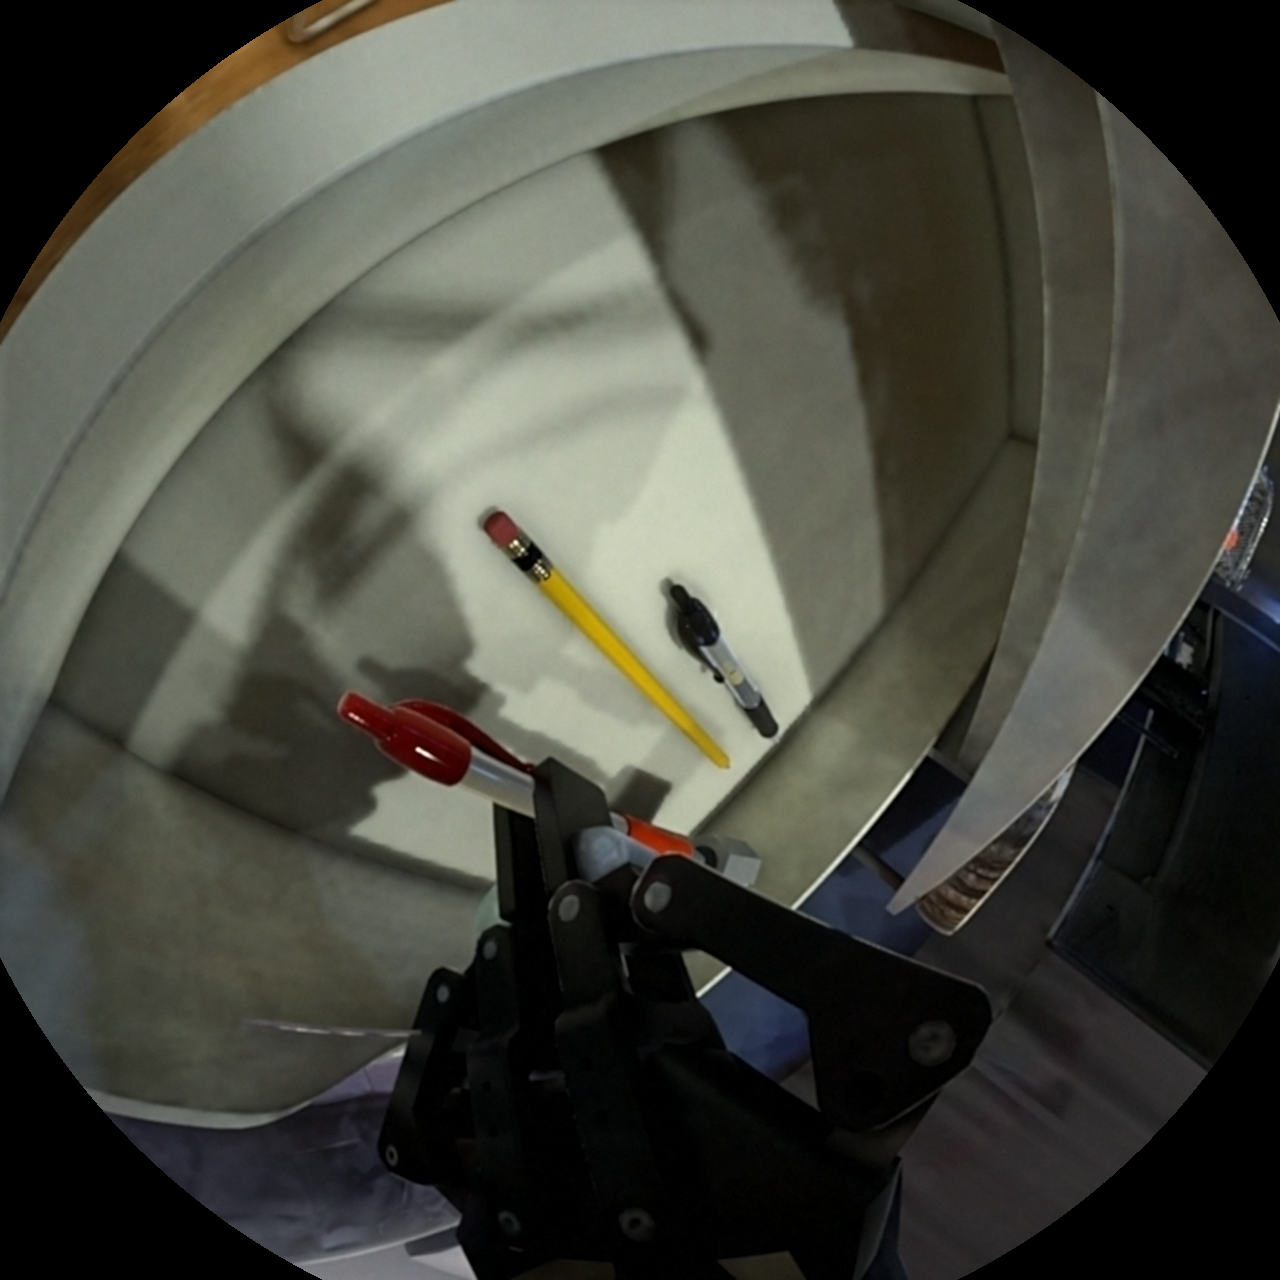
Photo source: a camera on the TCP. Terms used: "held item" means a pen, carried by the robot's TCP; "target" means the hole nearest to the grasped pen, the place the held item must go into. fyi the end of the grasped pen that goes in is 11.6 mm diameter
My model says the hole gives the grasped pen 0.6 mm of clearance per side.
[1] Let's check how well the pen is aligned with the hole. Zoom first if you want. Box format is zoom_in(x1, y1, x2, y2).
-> zoom_in(640, 800, 740, 900)
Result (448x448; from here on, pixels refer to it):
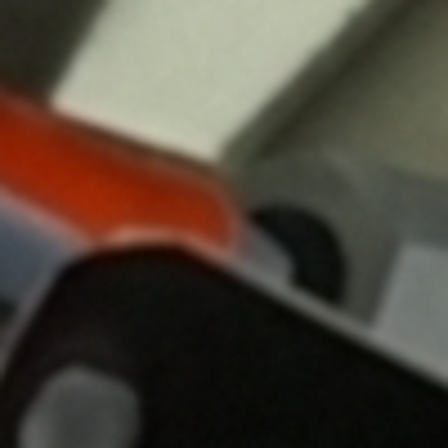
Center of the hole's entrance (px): x=279, y=273
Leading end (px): x=270, y=273
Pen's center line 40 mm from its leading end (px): x=18, y=185
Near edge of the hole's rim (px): x=346, y=282
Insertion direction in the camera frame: [0.51, 0.44, 0.74]
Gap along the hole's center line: 1.4 mm
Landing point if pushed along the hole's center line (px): x=276, y=274
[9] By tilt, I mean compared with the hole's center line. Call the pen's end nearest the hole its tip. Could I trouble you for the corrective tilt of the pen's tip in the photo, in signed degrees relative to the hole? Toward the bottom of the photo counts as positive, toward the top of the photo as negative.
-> -5°
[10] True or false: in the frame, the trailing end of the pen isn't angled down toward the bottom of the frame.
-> True
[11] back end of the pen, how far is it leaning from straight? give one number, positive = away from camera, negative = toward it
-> +4°
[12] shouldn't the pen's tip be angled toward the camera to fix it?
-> no
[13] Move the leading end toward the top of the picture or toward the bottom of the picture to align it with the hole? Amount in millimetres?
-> Up, 0.1 mm
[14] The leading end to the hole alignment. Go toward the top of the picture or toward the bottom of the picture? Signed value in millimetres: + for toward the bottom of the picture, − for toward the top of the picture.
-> -0.1
